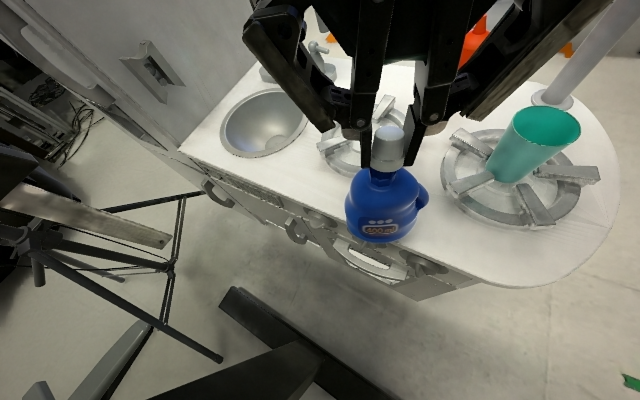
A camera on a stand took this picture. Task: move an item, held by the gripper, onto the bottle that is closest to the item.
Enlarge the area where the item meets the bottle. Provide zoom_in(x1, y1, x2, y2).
zoom_in(330, 110, 430, 210)
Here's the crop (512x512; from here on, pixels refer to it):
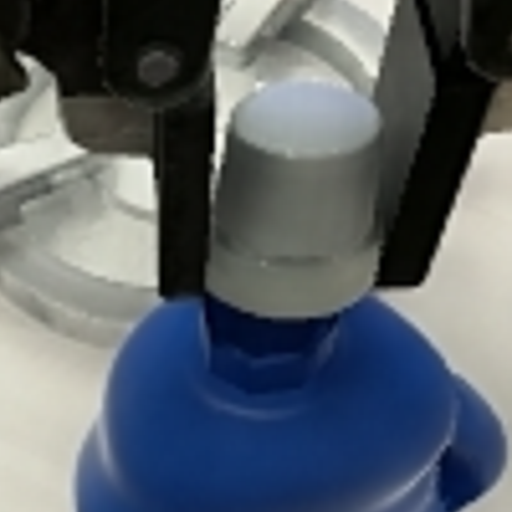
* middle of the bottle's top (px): (267, 310)
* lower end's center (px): (283, 265)
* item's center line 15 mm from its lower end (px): (298, 174)
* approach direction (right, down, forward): [0.19, 0.46, 0.87]
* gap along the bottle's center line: 6 mm
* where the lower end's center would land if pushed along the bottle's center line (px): (281, 291)

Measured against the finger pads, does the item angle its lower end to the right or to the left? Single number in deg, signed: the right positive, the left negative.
-2

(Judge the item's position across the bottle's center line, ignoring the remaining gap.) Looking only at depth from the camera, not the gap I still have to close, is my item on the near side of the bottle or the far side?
It's on the far side.

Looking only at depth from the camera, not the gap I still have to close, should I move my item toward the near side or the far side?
Toward the near side.

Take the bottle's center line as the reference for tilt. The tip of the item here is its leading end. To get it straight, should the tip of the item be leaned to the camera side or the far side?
Lean it 17° to the far side.

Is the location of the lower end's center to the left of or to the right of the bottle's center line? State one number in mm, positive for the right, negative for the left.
+2
